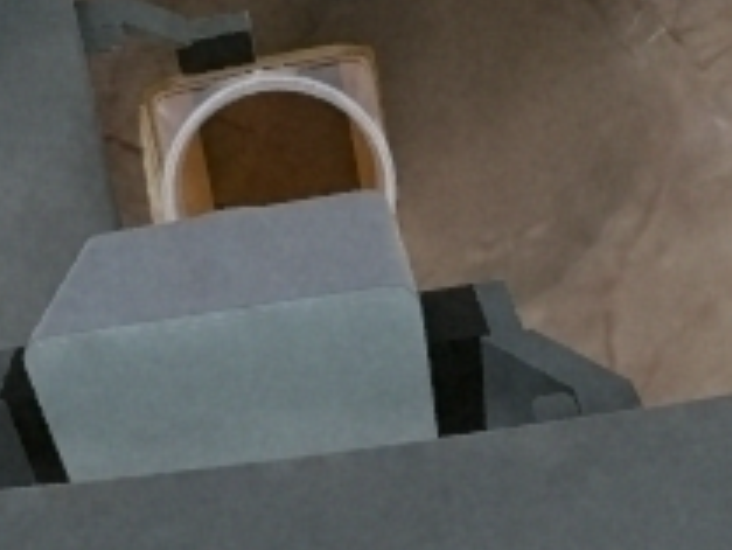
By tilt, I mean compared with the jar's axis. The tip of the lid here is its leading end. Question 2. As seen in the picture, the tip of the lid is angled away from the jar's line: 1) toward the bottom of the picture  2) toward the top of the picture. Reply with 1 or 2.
2
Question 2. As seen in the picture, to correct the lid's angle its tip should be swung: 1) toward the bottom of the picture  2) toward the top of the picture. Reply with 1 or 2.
1
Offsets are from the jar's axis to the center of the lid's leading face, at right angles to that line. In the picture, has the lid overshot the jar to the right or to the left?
It has overshot to the left.
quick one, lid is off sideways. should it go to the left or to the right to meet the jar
to the right
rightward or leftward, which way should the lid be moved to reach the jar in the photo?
rightward
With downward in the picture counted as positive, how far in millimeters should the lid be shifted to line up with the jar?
-19 mm
